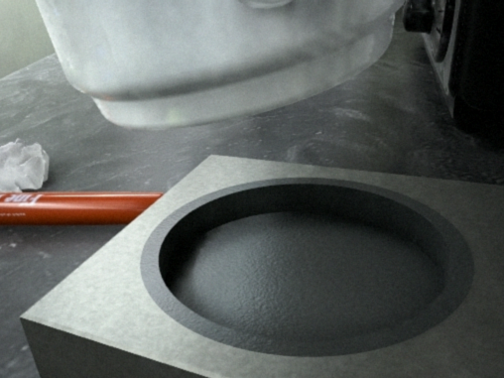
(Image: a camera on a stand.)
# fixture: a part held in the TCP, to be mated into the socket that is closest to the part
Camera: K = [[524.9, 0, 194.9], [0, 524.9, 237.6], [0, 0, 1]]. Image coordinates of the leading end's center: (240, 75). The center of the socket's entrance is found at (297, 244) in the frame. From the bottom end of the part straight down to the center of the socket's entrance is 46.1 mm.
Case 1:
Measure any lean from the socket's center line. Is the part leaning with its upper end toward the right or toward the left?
Its upper end is leaning toward the left.
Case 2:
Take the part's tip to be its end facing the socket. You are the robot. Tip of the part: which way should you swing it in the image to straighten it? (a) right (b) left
b
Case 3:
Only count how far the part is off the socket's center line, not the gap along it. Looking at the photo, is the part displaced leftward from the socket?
Yes
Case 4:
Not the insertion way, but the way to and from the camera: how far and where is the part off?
1.9 mm too far from the camera
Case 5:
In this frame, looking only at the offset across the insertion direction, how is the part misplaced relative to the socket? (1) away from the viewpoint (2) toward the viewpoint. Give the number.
1
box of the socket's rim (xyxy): [158, 183, 451, 339]
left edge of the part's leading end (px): (110, 107)
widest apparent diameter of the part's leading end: 295 px
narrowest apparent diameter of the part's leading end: 73 px
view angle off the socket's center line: 58°
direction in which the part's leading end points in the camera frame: [0.26, 0.84, 0.48]
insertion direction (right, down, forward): [0.10, 0.85, 0.51]
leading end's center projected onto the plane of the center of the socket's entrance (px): (249, 241)
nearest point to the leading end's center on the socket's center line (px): (297, 73)
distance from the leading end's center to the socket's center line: 13.2 mm
